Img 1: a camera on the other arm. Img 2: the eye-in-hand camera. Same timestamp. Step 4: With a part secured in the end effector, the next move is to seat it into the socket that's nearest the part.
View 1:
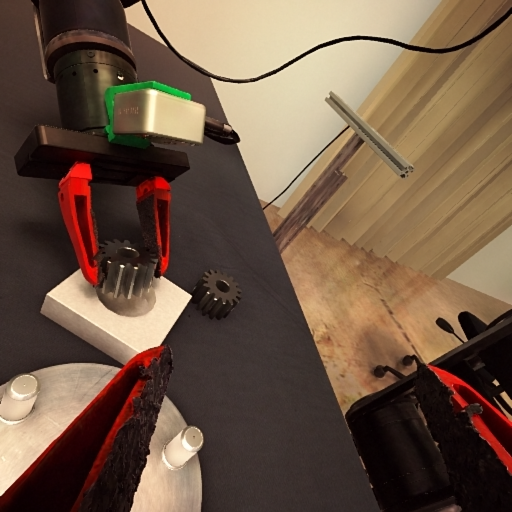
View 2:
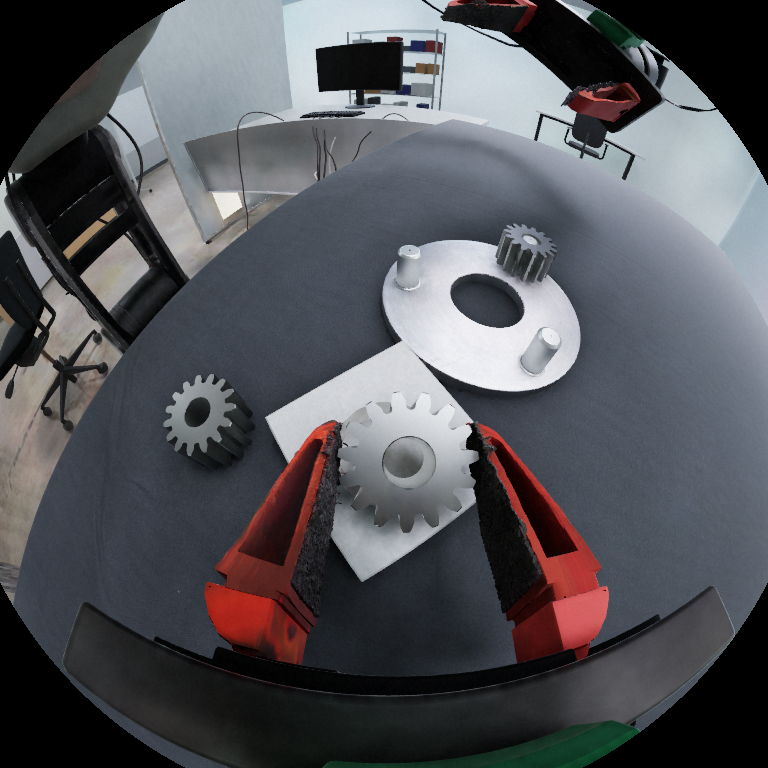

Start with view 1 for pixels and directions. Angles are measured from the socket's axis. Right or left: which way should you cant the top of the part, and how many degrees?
Right, 13 degrees
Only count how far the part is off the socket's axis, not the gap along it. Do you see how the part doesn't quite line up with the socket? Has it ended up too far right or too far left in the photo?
It's ended up too far left.
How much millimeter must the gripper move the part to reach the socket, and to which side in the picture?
7 mm to the right
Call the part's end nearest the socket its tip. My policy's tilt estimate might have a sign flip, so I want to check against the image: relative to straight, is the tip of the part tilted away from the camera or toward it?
The tip is tilted toward the camera.
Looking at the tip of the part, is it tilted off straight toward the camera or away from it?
Toward
